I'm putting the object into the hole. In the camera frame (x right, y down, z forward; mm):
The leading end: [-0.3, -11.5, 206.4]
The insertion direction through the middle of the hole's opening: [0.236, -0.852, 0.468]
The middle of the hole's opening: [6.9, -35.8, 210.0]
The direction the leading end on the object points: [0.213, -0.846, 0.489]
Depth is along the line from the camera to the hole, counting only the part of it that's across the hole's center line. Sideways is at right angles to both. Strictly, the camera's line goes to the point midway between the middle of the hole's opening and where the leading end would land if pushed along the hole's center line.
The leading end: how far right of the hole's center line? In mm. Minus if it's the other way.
0

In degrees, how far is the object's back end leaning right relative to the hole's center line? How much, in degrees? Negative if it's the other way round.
1

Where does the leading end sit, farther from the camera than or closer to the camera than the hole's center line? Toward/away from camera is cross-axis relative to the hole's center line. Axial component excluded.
farther

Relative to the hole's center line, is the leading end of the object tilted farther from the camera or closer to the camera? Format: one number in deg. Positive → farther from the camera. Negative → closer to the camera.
1
